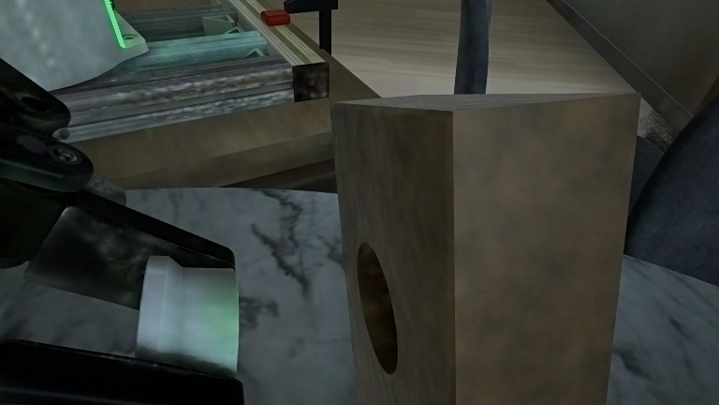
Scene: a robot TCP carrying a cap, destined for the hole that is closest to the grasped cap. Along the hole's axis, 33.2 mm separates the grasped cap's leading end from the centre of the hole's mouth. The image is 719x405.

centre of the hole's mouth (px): [374, 306]
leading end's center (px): [229, 335]
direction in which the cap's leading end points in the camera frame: [0.91, 0.07, 0.40]
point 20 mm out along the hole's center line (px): [290, 323]
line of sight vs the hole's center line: 77 deg
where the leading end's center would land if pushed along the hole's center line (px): [374, 304]
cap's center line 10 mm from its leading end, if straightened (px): [181, 345]

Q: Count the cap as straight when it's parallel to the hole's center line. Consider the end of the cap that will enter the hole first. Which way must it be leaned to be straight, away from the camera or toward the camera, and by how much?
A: Toward the camera, 13°

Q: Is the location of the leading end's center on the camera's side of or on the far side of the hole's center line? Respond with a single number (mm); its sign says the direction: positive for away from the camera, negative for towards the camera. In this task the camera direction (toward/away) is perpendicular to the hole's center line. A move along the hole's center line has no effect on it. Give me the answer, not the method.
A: 0.4
